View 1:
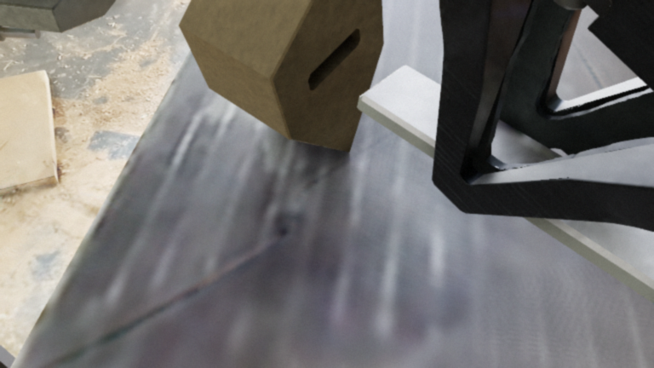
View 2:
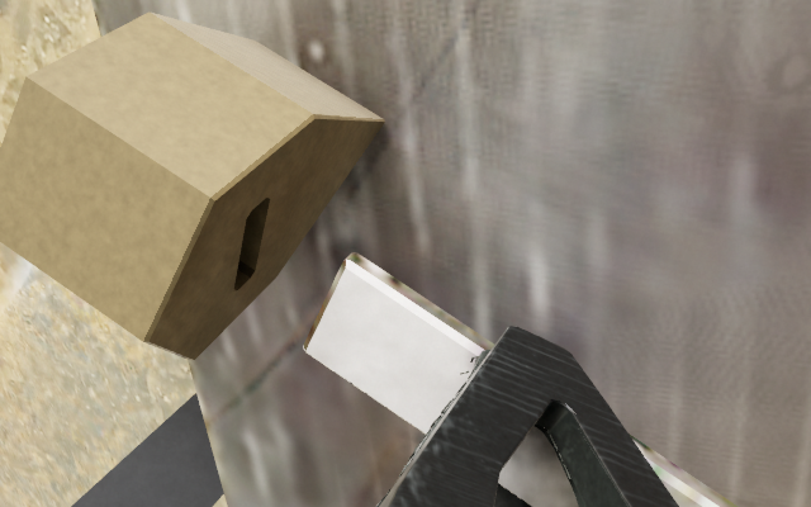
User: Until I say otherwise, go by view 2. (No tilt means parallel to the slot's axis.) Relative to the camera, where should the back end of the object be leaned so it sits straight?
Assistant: Toward the camera
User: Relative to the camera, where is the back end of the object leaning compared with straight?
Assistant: Away from the camera
